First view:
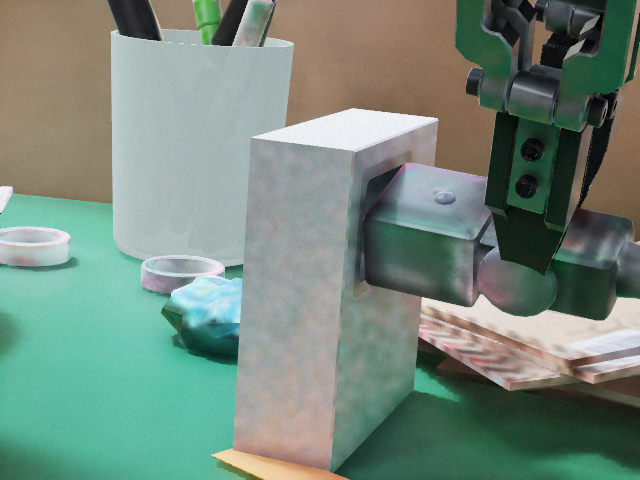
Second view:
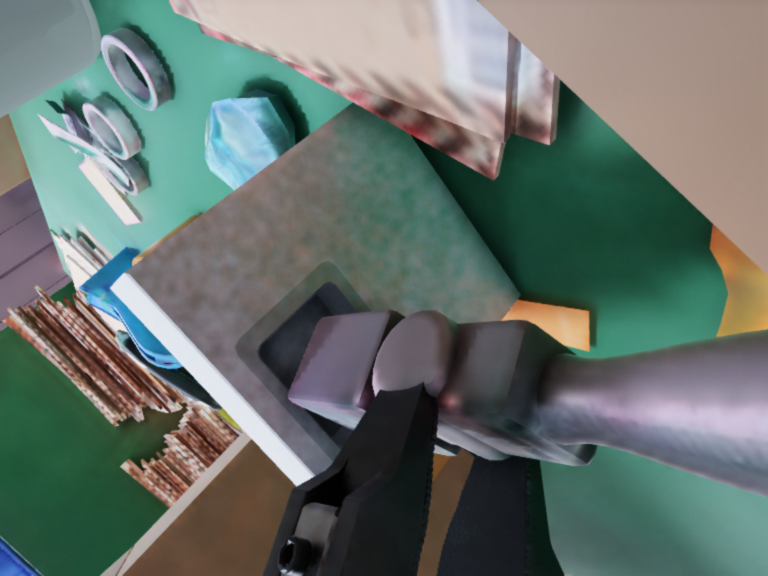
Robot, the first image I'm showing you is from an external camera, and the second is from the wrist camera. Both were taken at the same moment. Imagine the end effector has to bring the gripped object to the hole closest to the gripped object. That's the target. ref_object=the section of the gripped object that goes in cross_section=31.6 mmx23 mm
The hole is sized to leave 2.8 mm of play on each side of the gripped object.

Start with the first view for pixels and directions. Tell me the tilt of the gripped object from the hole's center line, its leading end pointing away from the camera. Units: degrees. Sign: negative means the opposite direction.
3

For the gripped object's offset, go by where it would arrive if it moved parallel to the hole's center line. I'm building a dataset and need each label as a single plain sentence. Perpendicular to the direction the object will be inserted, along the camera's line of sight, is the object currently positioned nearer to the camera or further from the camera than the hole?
It is positioned nearer to the camera.

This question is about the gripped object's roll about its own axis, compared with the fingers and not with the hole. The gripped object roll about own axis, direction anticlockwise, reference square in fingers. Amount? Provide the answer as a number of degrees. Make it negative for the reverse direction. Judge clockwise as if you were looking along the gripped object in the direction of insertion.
0

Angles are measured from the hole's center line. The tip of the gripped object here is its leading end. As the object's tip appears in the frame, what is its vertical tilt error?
Tip tilted up

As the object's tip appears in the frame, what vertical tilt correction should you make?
Tip tilted down

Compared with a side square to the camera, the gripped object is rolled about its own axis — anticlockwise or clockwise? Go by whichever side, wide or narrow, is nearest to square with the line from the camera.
anticlockwise

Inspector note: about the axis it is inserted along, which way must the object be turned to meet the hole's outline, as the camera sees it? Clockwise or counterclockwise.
clockwise

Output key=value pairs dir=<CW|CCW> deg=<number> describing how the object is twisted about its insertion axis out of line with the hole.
dir=CCW deg=22
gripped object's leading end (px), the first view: x=383, y=221
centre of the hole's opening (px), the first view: x=383, y=221
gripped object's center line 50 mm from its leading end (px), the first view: x=558, y=258
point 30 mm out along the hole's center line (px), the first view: x=487, y=236
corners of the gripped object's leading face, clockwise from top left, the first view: x=404, y=159, x=404, y=226, x=362, y=285, x=360, y=216
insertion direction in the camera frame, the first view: [-0.93, -0.14, 0.33]
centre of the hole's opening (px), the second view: x=337, y=365
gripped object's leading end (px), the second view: x=348, y=380
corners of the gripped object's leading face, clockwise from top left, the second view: x=317, y=315, x=404, y=364, x=378, y=441, x=283, y=398
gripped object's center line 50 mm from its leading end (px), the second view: x=490, y=388
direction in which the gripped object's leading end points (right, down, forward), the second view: [-0.60, 0.10, 0.80]
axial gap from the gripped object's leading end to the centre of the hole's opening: 1 mm
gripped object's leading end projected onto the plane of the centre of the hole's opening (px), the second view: x=346, y=380
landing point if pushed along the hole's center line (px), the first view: x=379, y=220

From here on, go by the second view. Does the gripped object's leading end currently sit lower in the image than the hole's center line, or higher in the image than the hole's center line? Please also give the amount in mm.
lower, 4 mm
